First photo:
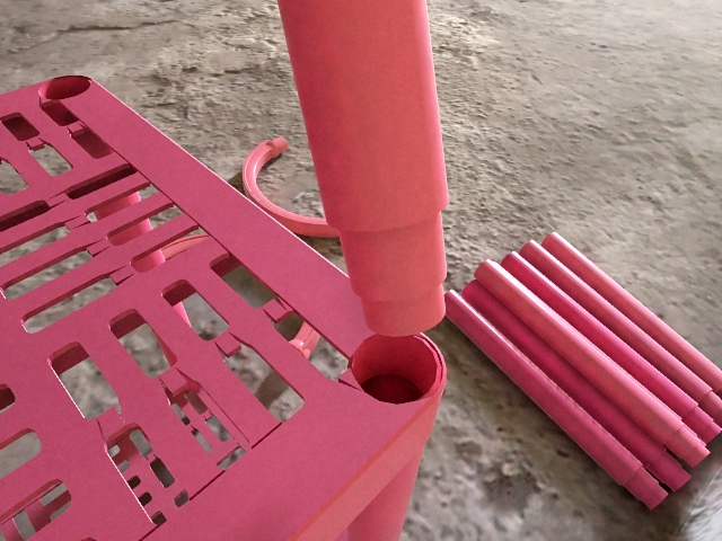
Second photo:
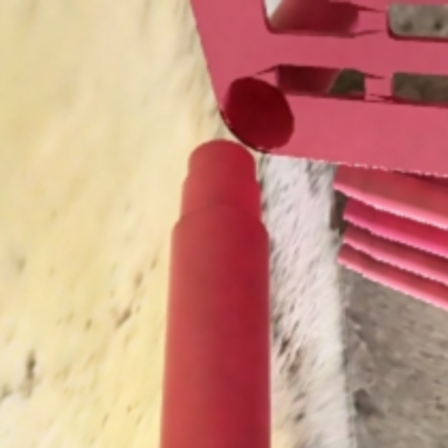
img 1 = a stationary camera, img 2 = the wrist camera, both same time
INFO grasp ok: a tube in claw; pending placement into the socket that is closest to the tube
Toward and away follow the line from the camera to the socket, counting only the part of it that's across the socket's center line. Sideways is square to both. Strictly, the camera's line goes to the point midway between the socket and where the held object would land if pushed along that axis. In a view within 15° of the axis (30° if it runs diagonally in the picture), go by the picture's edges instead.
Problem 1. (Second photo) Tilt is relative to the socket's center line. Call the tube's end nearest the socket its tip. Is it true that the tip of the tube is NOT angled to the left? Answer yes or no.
no
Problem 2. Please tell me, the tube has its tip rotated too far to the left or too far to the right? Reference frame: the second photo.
Too far to the left.
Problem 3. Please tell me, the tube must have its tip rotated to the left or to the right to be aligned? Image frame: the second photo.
To the right.
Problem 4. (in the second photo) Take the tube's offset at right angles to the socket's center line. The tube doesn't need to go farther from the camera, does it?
No, it doesn't.
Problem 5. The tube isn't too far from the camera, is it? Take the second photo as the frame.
Yes, it is.
